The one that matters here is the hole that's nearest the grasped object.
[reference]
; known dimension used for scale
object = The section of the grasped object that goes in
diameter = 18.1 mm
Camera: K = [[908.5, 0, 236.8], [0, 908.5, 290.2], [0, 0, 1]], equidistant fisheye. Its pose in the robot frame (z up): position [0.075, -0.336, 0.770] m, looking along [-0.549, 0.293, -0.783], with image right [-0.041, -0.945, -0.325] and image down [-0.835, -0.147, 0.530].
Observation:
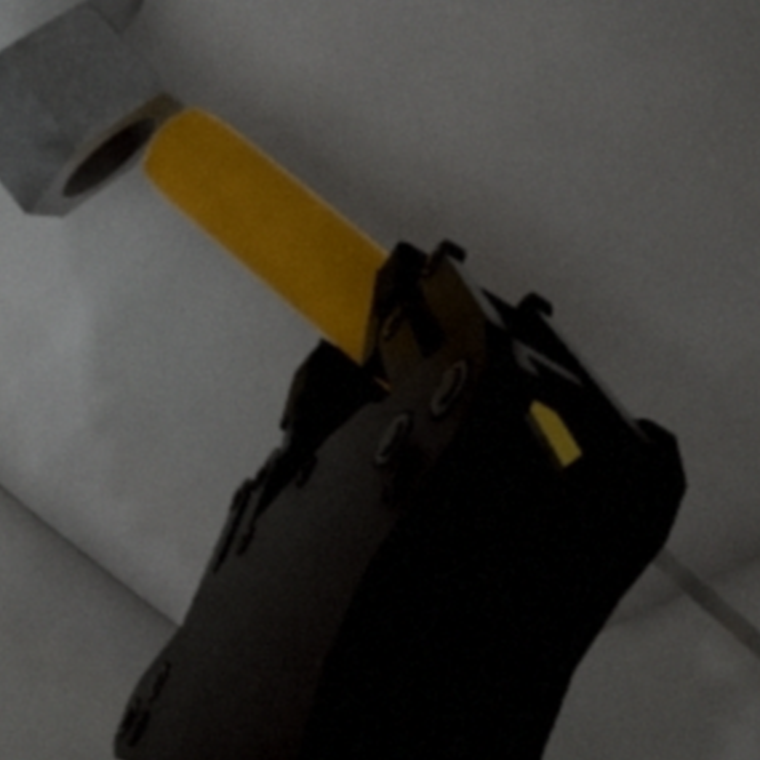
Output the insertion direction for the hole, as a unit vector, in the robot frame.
[0.63, 0.74, -0.24]
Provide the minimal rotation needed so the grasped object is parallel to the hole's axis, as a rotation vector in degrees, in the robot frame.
[-4, 0, -9]
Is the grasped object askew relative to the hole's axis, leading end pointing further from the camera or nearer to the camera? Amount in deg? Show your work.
If it were straight, the grasped object would be seen about 77° from end-on
It's seen about 74° from end-on
Its tail end leans 77 - 74 = 3° nearer to the camera, so its leading end points further from the camera
Answer: 3° further
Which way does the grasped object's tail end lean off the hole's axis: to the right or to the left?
Right
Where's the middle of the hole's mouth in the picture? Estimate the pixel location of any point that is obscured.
[109, 158]
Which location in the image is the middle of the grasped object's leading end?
[163, 135]
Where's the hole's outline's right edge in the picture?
[155, 119]
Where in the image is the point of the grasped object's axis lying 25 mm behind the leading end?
[265, 218]
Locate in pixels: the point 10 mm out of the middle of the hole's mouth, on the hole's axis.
[142, 197]
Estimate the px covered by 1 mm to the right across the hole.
5.3
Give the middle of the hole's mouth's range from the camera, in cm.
17.2 cm
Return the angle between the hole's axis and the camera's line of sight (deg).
75
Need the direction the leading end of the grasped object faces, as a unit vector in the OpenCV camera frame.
[-0.76, -0.64, 0.11]
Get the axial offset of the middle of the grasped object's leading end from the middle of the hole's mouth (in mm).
3.4
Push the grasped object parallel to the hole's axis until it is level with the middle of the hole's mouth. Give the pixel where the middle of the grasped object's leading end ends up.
[152, 121]
